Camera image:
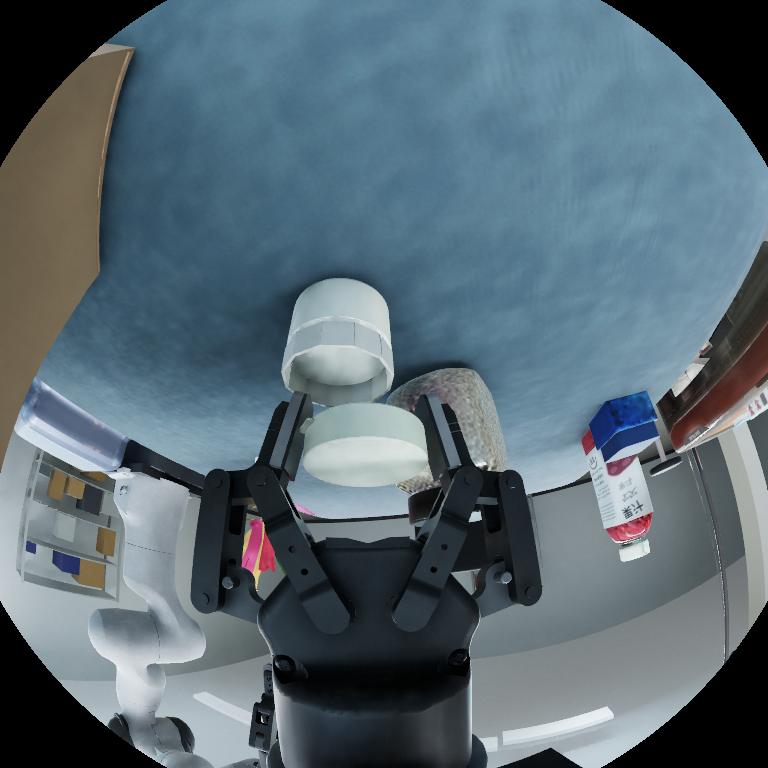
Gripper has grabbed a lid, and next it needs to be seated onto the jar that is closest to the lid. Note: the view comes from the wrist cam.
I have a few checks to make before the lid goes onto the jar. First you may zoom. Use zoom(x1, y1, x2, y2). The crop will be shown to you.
zoom(210, 270, 490, 550)
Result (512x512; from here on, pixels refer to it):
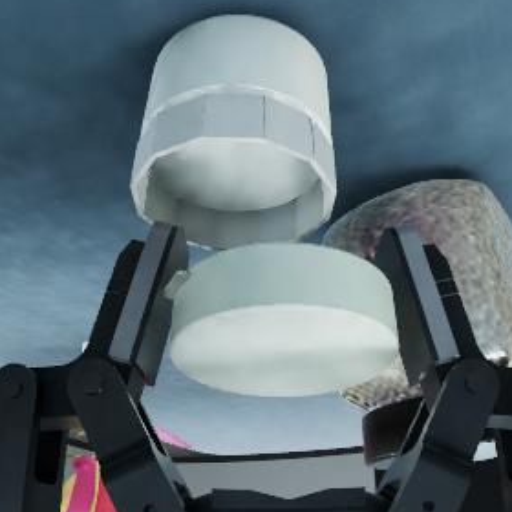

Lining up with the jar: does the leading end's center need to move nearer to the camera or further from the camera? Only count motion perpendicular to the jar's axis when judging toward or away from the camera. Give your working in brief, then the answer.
Leading end at [283, 302], jar at [233, 203]
Gap along the axis ≈ 22.2 mm
Pushed straight on, it lands at [281, 225]
Its miss has a component of 21.6 px further from the camera
Scale that way ≈ 2.07 px/mm
Offset = 21.6 / 2.07 = 10.4 mm
=> nearer

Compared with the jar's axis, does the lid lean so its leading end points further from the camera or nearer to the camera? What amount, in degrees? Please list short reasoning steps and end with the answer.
If it were straight, the lid would be seen about 67° from end-on
It's seen about 62° from end-on
Its rear end leans 67 - 62 = 5° nearer to the camera, so its leading end points further from the camera
=> further, 5°

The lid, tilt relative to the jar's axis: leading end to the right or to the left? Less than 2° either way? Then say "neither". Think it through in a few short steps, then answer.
Leading end at [283, 302]
10 mm back along its center line: [283, 338]
If it were straight, that would be at [284, 340]
The difference has a component of 0.3 px to the left
At about 4.17 px/mm, that's 0.3 / 4.17 = 0.1 mm
Its rear end leans asin(0.1 / 10) = 1° that way, so its leading end points to the right
=> neither
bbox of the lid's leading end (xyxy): [175, 240, 391, 345]
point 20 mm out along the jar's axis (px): [230, 275]
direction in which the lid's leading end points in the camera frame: [-0.05, -0.79, 0.61]
